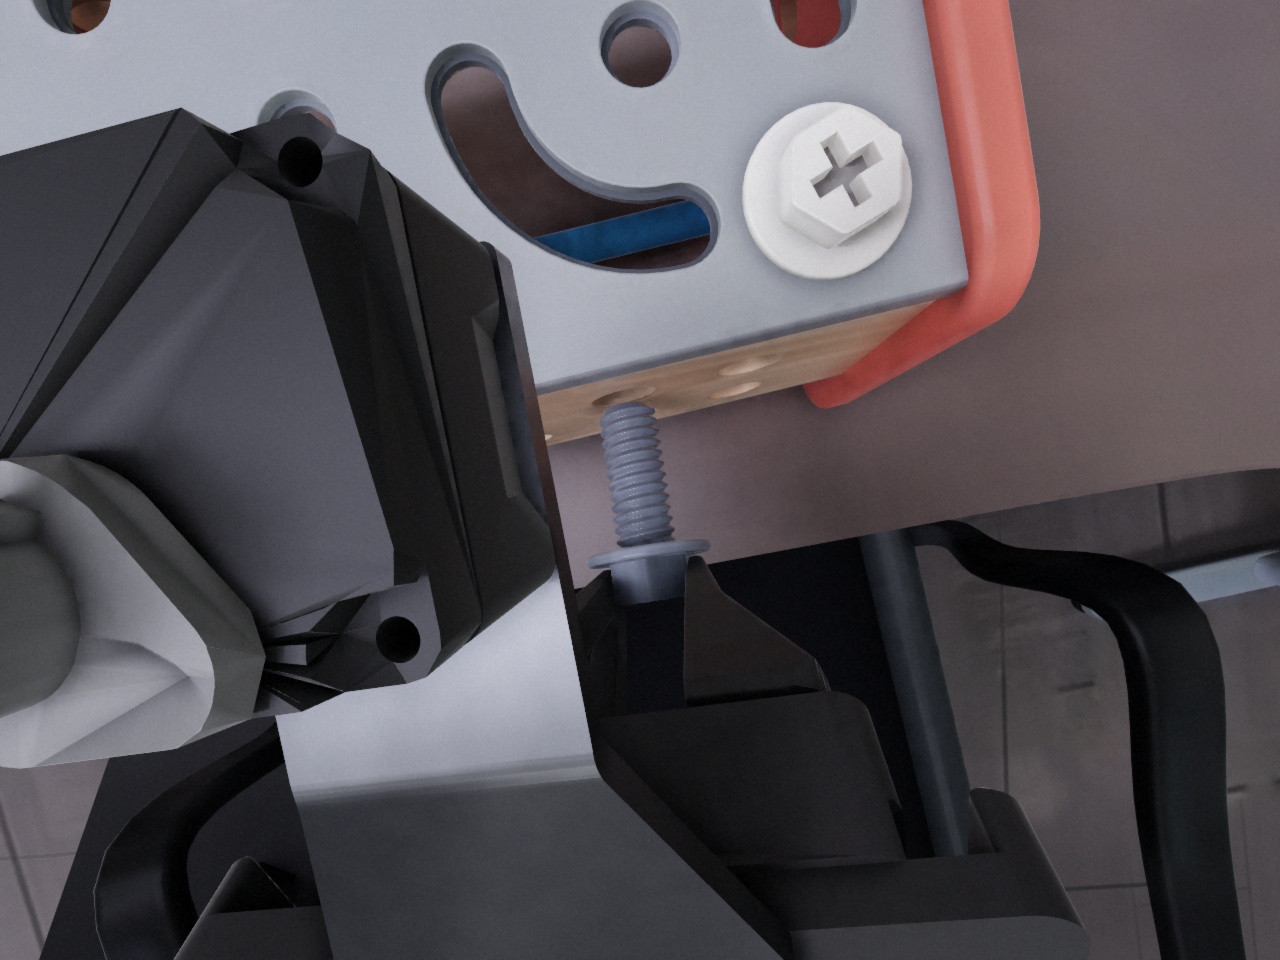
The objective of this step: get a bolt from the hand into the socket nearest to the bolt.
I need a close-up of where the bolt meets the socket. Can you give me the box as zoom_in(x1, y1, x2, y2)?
zoom_in(490, 280, 760, 550)
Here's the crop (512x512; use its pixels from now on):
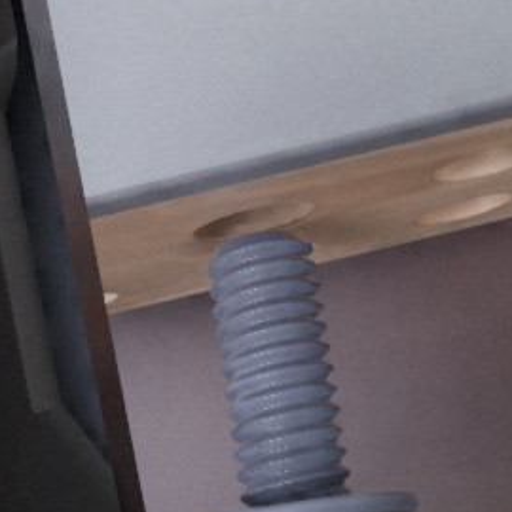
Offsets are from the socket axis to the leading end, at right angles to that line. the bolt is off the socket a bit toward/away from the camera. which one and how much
away, 3.9 mm
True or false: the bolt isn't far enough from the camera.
False
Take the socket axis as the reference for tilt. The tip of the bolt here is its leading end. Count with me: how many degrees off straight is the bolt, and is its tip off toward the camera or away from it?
7 degrees, away from the camera.
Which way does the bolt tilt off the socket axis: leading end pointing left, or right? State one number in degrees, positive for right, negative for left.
5
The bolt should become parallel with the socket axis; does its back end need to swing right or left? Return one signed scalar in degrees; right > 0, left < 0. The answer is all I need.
5
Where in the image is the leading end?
[261, 244]
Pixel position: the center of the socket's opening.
[252, 221]
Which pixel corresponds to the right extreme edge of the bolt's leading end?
[310, 236]
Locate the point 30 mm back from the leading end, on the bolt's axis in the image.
[292, 448]
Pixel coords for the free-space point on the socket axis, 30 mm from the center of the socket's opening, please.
[302, 427]
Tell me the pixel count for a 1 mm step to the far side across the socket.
1.4
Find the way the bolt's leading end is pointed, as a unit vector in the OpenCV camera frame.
[-0.15, -0.97, 0.17]
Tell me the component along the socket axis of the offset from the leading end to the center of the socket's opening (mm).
2.8 mm
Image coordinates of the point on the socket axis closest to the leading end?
[257, 240]
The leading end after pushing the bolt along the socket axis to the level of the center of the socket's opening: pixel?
[256, 225]
